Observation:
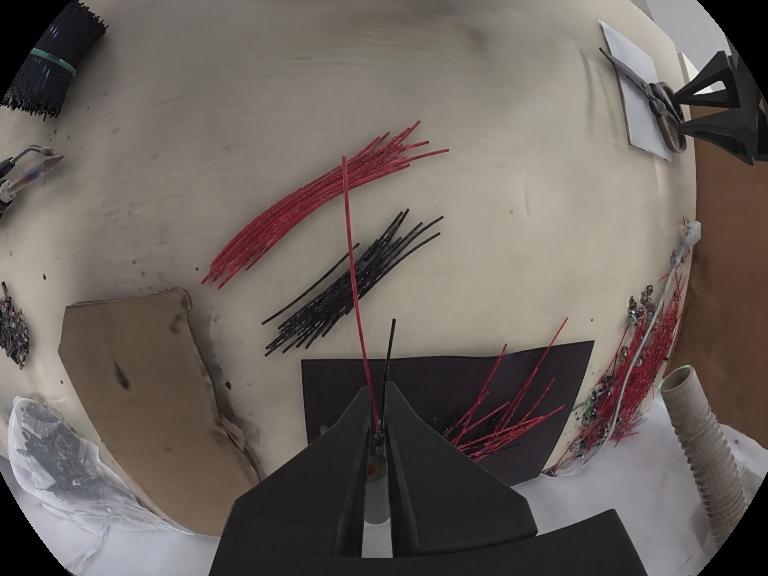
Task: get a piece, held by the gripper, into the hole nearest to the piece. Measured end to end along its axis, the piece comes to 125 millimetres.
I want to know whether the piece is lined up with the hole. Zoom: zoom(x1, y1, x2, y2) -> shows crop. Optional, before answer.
zoom(330, 400, 430, 500)
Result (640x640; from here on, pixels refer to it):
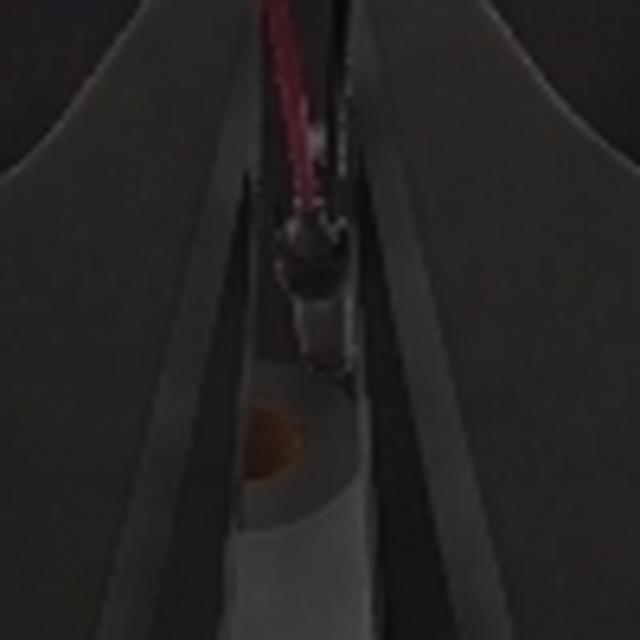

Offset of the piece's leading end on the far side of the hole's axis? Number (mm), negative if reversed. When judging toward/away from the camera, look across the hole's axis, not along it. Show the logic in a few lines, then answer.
Leading end at [330, 363], hole at [247, 443]
Gap along the axis ≈ 0.4 mm
Pushed straight in, it lands at [331, 367]
Its miss has a component of 65.4 px away from the camera
Scale that way ≈ 9.94 px/mm
Offset = 65.4 / 9.94 = 6.6 mm
So: +6.6

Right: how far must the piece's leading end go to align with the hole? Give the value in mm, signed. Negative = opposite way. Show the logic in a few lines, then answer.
Leading end at [330, 363], hole at [247, 443]
Gap along the axis ≈ 0.4 mm
Pushed straight in, it lands at [331, 367]
Its miss has a component of 92.8 px right
Scale that way ≈ 13.91 px/mm
Offset = 92.8 / 13.91 = 6.7 mm
So: -6.7

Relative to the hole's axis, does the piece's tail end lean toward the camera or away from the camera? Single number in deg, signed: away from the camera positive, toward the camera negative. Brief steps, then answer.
If it were straight, the piece would be seen about 42° from end-on
It's seen about 37° from end-on
Its tail end leans 42 - 37 = 5° toward the camera, so its leading end points away from the camera
So: -5

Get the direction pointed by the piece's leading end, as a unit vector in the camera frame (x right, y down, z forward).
[0.07, 0.93, 0.35]

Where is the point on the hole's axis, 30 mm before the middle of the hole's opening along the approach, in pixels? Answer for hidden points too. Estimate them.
[200, 142]

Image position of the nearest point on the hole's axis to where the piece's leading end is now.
[247, 439]
